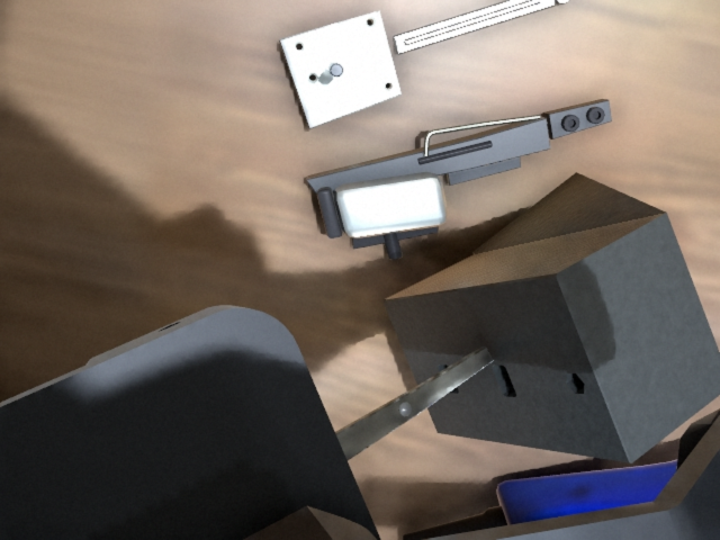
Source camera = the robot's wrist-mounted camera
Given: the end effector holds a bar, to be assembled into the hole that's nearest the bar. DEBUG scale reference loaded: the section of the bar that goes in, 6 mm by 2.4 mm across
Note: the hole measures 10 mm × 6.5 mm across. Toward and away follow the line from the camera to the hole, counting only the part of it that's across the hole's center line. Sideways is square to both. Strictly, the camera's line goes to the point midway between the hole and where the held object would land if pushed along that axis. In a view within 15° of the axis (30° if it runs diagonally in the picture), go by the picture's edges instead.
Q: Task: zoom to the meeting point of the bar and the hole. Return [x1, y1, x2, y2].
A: [350, 250, 520, 420]
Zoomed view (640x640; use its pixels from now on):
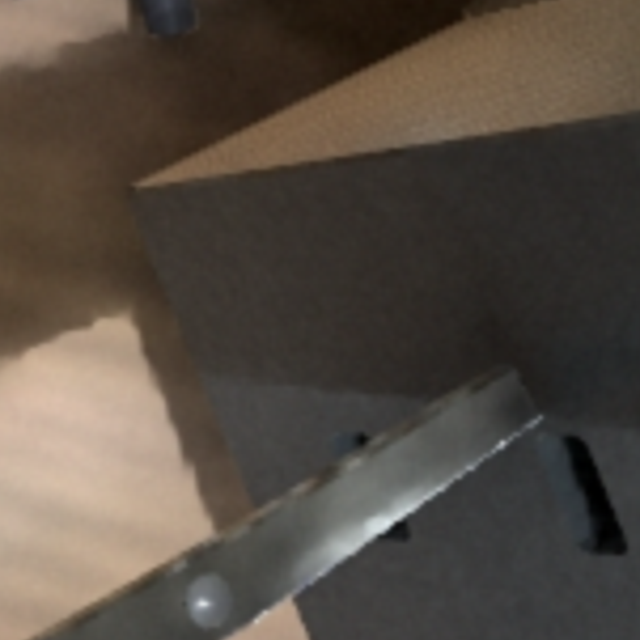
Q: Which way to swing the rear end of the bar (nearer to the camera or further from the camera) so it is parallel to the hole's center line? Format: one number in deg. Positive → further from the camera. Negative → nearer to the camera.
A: +1
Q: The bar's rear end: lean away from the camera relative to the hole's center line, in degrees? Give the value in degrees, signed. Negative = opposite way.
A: -1
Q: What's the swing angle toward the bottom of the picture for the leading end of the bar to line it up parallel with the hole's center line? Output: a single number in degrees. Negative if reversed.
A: +1
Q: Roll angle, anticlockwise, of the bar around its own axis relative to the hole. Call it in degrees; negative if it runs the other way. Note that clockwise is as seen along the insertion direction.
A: -2
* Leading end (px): (523, 389)
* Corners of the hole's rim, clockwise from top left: (530, 434), (583, 434), (632, 555), (578, 552)
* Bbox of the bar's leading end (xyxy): [502, 360, 545, 418]
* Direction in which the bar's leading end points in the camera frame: [0.79, -0.39, 0.47]
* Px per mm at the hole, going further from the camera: 7.1
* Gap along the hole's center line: 1.0 mm
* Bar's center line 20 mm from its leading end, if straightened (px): (323, 507)
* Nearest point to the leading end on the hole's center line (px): (571, 500)
